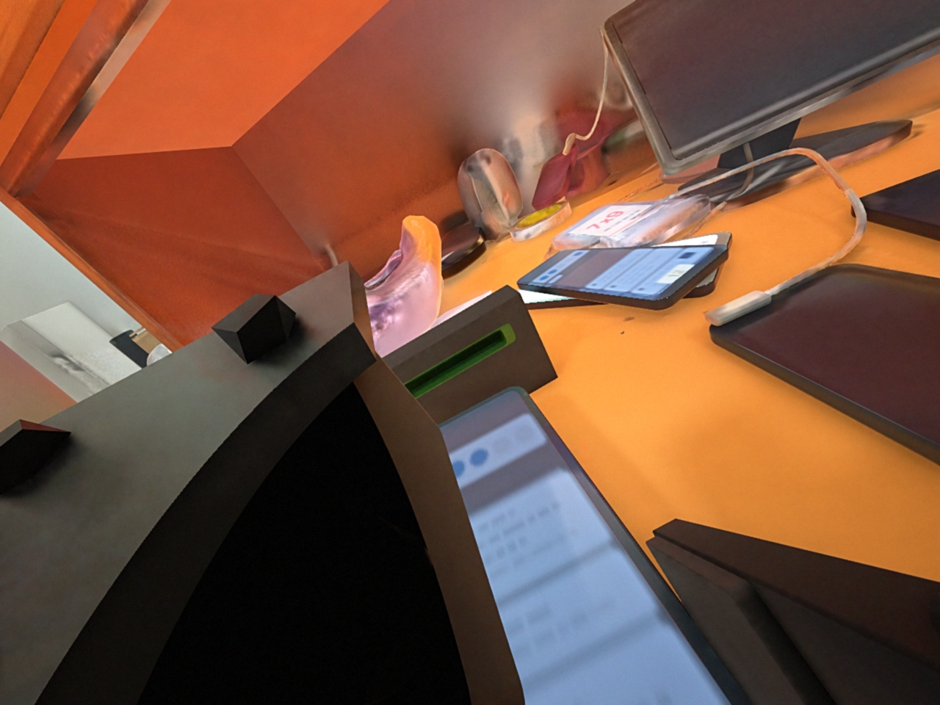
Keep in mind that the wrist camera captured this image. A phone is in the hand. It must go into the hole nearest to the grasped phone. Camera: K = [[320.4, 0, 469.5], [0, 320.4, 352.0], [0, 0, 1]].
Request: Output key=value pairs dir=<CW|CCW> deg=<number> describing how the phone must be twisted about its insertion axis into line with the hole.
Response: dir=CCW deg=2
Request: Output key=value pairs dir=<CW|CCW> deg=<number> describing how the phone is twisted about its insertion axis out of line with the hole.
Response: dir=CW deg=2
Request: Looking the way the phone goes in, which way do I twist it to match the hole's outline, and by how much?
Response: Counterclockwise, 2°
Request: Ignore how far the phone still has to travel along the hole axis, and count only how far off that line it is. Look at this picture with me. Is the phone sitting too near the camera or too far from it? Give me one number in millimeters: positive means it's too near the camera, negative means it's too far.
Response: -16 mm
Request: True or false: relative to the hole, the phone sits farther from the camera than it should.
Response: True
